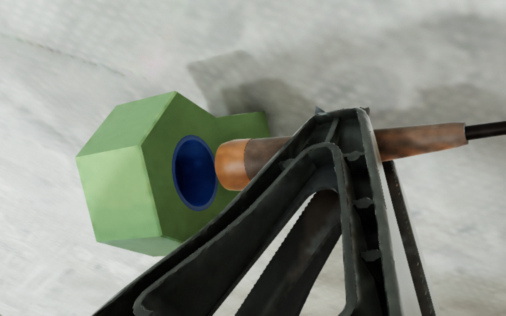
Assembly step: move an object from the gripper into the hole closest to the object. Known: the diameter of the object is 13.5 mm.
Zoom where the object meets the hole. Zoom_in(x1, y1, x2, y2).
zoom_in(160, 110, 310, 260)
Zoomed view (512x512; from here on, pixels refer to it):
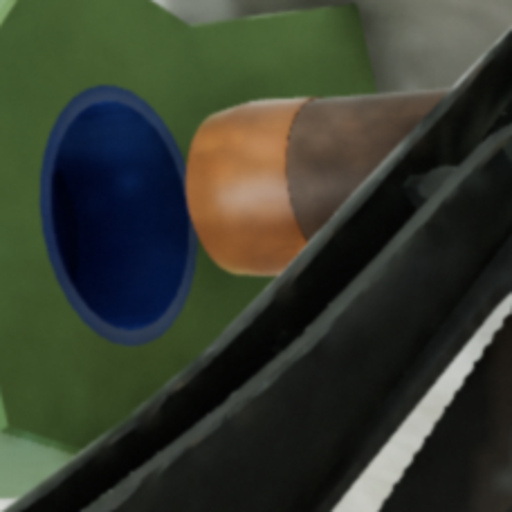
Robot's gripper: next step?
Move the object 1.8 mm to the near side. Then push it straight in.
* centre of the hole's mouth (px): (123, 214)
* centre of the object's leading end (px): (213, 195)
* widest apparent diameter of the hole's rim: 230 px
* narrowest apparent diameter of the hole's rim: 135 px
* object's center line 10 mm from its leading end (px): (323, 180)
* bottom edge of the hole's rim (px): (140, 328)
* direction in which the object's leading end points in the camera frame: [-0.86, 0.12, 0.50]
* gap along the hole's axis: 7.6 mm
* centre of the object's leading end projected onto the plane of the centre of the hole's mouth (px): (135, 207)
